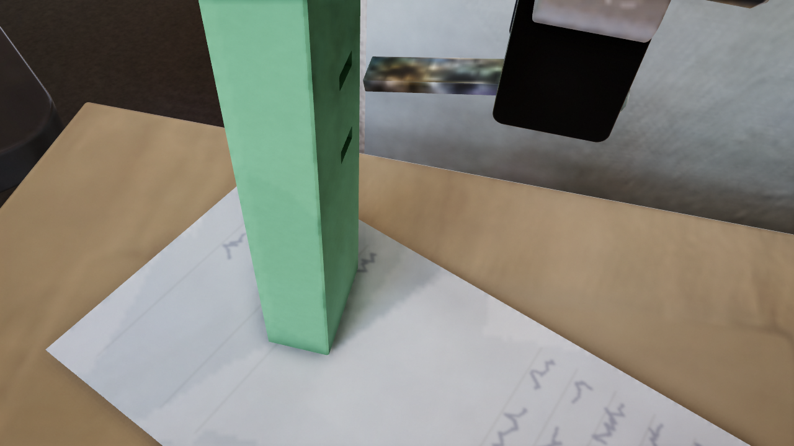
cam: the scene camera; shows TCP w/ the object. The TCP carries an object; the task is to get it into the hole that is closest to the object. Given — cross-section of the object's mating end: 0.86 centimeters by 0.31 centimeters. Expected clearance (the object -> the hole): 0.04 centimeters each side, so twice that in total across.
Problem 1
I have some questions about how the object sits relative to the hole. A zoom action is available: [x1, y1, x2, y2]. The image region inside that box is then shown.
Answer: [310, 0, 510, 200]
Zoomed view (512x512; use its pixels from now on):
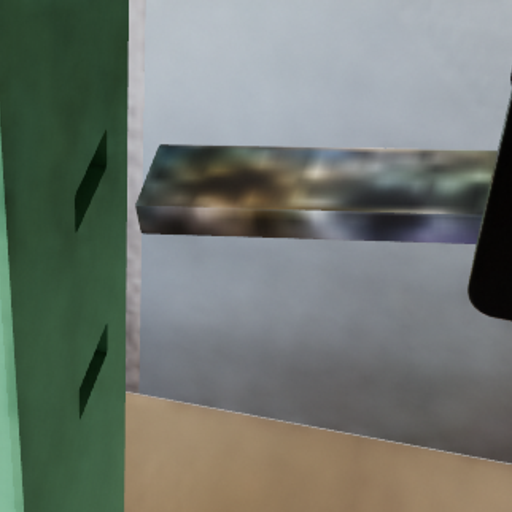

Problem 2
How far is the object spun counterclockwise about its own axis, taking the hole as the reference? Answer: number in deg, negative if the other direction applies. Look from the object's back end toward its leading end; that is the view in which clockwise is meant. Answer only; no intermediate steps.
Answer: 2

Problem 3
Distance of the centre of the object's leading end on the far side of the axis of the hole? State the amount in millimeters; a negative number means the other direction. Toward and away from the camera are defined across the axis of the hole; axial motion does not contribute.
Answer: 5.7

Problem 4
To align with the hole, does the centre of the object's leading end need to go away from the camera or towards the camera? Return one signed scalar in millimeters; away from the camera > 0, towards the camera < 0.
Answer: -5.7

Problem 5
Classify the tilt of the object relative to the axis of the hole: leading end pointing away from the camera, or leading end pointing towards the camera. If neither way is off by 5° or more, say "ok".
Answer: away

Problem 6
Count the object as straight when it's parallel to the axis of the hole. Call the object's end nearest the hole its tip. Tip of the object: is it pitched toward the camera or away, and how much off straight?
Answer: Away, 7°

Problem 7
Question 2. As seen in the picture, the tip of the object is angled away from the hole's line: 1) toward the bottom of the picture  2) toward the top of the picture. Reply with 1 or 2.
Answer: 1

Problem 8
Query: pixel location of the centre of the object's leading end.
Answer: (149, 188)

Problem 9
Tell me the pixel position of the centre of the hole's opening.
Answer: (91, 180)

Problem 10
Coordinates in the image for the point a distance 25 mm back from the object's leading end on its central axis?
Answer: (446, 196)

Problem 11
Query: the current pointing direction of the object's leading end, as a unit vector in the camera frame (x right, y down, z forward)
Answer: [-0.97, -0.08, 0.25]

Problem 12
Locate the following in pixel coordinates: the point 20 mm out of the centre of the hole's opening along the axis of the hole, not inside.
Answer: (332, 225)

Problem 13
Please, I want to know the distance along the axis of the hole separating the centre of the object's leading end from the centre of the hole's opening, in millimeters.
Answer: 3.8 mm

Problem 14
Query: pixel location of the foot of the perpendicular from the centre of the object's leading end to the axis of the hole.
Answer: (136, 189)

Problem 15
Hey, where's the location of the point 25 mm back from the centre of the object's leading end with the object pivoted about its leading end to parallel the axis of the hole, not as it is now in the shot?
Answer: (442, 243)

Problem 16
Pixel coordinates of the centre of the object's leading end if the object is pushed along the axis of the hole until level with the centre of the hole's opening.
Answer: (106, 180)

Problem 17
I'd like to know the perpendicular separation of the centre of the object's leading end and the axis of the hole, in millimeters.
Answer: 5.7 mm
